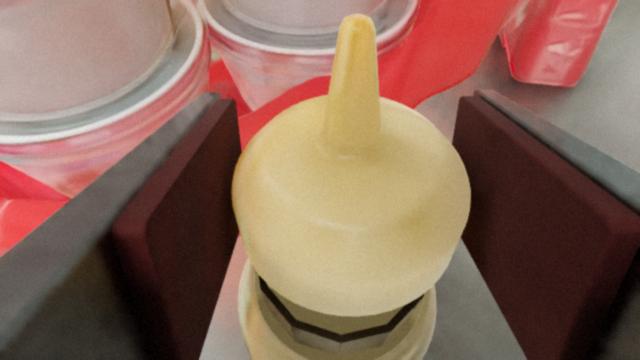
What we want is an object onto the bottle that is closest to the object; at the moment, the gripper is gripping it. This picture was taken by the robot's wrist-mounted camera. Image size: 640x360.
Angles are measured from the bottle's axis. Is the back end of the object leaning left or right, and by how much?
Left, 2°
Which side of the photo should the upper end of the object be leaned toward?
The right.
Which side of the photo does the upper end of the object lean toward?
The left.
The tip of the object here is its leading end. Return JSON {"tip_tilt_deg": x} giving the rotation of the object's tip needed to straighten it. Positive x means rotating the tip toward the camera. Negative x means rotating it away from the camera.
{"tip_tilt_deg": -7}
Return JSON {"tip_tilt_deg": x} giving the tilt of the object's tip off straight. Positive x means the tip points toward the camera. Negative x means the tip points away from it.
{"tip_tilt_deg": 7}
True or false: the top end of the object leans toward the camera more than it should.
False
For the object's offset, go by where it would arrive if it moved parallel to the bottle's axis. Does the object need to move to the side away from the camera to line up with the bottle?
No
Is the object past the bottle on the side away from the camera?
Yes
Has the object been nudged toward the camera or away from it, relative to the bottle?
Away from it
